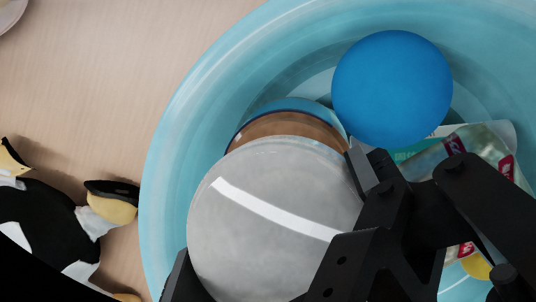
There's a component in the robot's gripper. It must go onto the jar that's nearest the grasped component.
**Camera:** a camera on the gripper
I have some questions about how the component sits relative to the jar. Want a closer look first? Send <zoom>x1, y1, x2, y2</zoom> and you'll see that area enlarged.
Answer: <zoom>160, 42, 420, 302</zoom>
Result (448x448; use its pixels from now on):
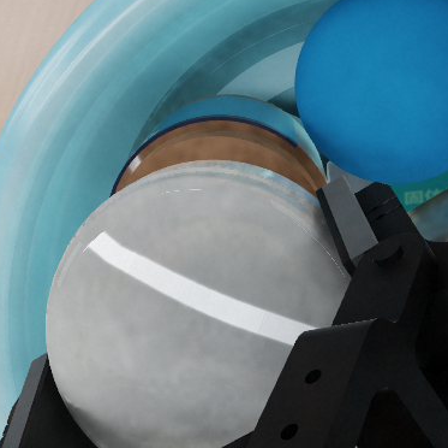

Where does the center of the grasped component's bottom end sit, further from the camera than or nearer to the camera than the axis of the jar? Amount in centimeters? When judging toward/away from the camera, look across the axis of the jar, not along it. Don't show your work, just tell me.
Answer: 0.25 cm further

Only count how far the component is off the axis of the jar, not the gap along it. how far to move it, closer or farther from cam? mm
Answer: closer, 2.5 mm

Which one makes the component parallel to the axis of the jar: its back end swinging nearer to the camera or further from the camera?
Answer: further

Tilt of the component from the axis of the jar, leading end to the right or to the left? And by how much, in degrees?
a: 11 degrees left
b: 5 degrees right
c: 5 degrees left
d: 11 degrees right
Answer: b

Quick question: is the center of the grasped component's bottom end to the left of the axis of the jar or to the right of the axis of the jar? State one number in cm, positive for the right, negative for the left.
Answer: 0.25

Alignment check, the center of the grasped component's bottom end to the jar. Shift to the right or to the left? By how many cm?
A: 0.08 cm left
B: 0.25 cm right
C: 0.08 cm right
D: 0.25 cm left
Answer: D
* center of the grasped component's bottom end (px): (215, 310)
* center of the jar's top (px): (217, 246)
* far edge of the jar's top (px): (198, 348)
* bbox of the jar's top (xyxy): [107, 136, 330, 349]
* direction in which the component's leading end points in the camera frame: [0.17, -0.14, 0.98]
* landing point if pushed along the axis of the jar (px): (224, 257)
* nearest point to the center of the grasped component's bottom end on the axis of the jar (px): (206, 298)
